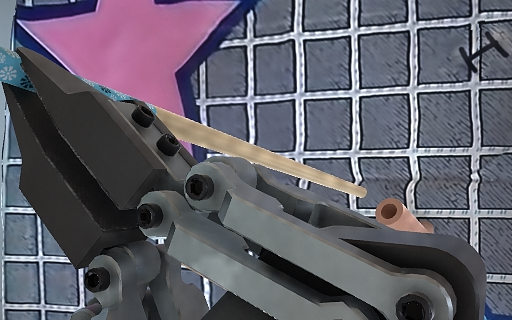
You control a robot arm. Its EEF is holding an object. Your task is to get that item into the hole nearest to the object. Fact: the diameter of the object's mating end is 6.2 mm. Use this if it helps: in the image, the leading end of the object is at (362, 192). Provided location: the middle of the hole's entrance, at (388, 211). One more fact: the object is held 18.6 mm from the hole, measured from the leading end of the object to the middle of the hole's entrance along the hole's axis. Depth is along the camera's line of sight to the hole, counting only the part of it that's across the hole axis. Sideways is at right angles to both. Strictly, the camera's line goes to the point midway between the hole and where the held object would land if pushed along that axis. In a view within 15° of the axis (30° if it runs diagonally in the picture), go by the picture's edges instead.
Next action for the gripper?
Tilt the object's rear end 12° to the right and 12° further from the camera, pivoting on its leading end. Shift the object 3 mm to the right and 8 mm nearer to the camera. Then guide it straight in.
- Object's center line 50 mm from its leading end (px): (316, 176)
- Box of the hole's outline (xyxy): [381, 203, 396, 218]
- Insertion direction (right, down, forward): [0.57, 0.48, 0.67]
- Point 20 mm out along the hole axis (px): (373, 196)
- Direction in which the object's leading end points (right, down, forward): [0.60, 0.21, 0.77]
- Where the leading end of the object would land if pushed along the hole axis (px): (377, 206)
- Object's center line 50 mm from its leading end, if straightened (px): (318, 148)
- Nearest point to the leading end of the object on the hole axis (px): (375, 197)
